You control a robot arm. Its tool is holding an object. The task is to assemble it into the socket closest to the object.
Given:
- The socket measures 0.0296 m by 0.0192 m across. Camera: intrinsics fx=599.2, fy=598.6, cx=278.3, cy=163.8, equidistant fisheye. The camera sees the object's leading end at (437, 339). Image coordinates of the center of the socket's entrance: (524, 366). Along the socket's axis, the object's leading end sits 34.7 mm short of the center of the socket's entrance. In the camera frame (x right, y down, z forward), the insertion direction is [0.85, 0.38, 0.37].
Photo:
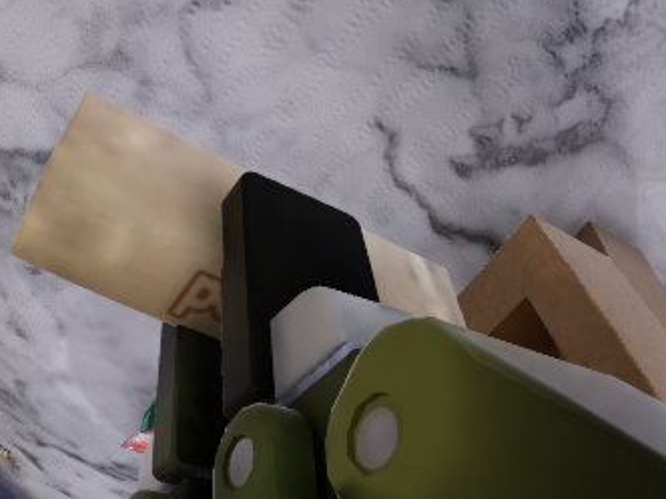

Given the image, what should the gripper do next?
Swing the object's rear end 4 degrees toward the bottom of the picture and 3 degrees toward the viewer, pivoting on its leading end. Twist it 4 degrees anticlockwise, as seen from its rear end. Move the object 6.1 mm away from the viewer. Then guide it straight in.
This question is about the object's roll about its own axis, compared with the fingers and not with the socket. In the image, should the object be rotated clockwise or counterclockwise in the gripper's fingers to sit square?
clockwise
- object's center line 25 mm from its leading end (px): (329, 294)
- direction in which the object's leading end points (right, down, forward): [0.84, 0.43, 0.31]
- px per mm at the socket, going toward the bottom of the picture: 4.3
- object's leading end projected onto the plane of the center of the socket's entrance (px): (544, 370)
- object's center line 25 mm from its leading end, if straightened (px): (329, 304)
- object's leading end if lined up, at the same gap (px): (416, 335)
